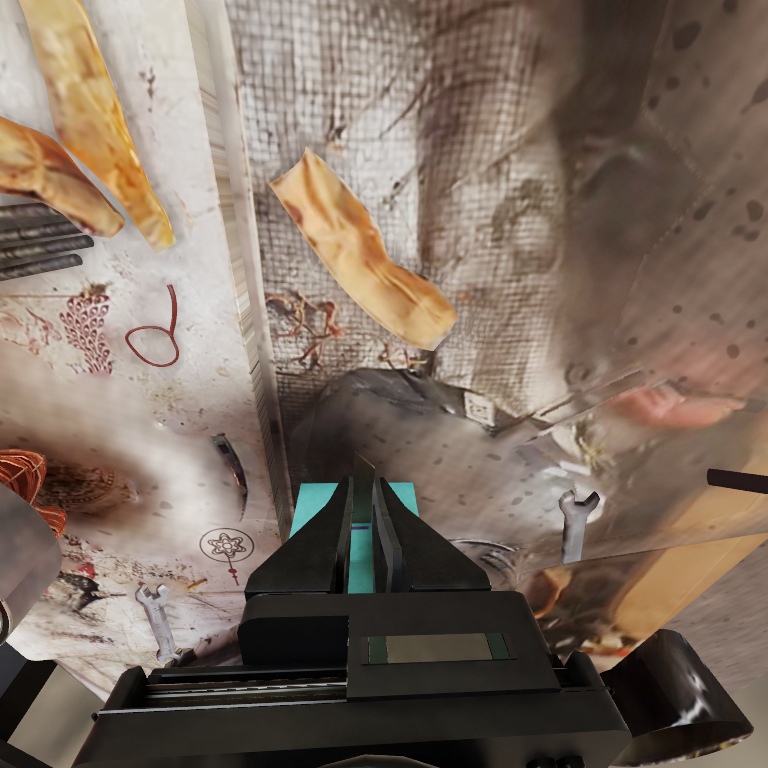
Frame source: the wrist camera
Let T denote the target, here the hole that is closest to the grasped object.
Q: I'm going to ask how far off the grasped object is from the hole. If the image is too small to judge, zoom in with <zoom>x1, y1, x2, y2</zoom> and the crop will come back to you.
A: <zoom>310, 460, 420, 570</zoom>
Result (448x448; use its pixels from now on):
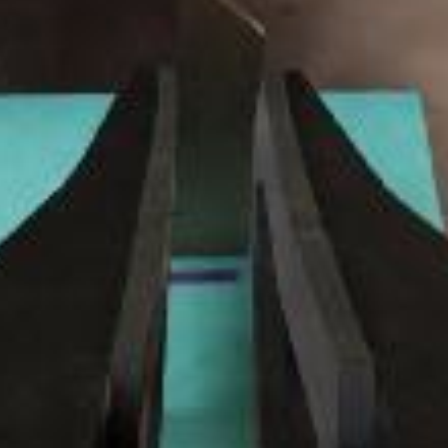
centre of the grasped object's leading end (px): [203, 254]
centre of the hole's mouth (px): [190, 277]
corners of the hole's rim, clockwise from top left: [143, 272], [236, 270], [237, 282], [142, 284]
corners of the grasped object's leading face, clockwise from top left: [159, 251], [246, 250], [246, 258], [159, 258]
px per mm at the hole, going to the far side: 6.4
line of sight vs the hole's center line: 36 deg
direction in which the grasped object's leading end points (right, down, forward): [-0.07, 0.75, 0.66]
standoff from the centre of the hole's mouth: 1.2 mm
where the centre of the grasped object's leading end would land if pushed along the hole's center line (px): [203, 260]

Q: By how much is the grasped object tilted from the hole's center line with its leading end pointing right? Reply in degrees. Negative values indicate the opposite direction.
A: -1

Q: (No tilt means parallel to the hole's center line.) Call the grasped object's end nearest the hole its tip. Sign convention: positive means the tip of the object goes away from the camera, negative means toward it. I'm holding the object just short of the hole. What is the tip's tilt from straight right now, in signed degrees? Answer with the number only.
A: 11

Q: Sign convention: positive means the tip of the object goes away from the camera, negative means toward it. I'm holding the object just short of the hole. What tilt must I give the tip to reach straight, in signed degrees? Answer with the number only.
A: -11

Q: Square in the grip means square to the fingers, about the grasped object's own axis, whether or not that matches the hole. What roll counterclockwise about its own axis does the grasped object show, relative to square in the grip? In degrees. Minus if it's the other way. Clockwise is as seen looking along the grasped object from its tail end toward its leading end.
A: 0

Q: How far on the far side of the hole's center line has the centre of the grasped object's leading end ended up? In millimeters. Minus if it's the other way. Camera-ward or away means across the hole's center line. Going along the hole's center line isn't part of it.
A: 2.5

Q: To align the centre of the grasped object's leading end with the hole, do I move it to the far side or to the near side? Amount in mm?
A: 2.5 mm to the near side
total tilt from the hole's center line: 11 deg
